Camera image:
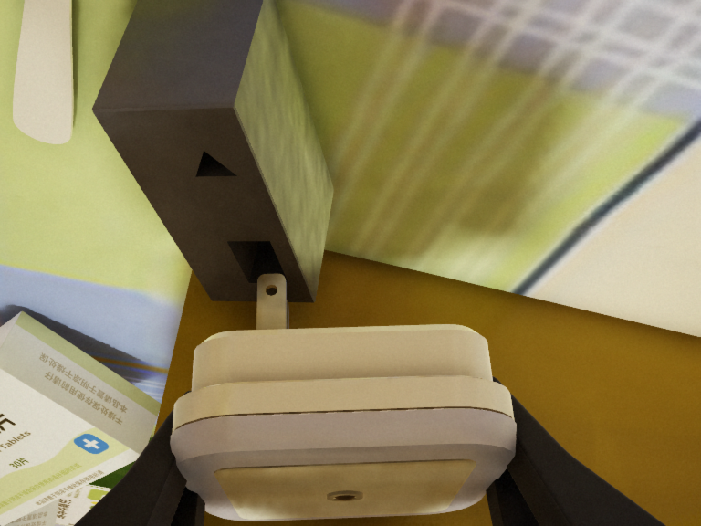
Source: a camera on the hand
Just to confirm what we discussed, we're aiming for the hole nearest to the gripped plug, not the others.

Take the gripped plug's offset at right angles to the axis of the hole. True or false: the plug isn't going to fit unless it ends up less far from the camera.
True

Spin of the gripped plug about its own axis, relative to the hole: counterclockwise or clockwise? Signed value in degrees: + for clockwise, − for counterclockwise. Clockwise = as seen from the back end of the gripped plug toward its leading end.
11

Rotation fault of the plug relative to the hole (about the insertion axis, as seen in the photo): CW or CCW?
CW

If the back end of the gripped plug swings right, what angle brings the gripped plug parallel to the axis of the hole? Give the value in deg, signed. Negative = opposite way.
-10

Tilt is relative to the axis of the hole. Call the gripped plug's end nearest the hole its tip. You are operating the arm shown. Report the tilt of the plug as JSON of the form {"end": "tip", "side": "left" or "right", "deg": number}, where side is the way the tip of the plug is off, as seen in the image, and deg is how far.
{"end": "tip", "side": "left", "deg": 10}

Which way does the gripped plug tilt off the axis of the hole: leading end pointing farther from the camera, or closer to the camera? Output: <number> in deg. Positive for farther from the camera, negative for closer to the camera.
-2
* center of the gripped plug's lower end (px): (273, 287)
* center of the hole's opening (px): (258, 263)
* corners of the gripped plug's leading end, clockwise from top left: (257, 274), (285, 273), (288, 300), (263, 300)
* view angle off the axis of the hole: 59°
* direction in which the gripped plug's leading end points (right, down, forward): [-0.04, -0.88, 0.48]
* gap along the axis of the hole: 4.2 mm
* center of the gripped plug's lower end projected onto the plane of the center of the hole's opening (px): (276, 272)
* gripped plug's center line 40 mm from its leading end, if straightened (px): (240, 451)
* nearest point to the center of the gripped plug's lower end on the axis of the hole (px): (255, 278)
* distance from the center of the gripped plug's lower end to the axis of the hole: 5.3 mm
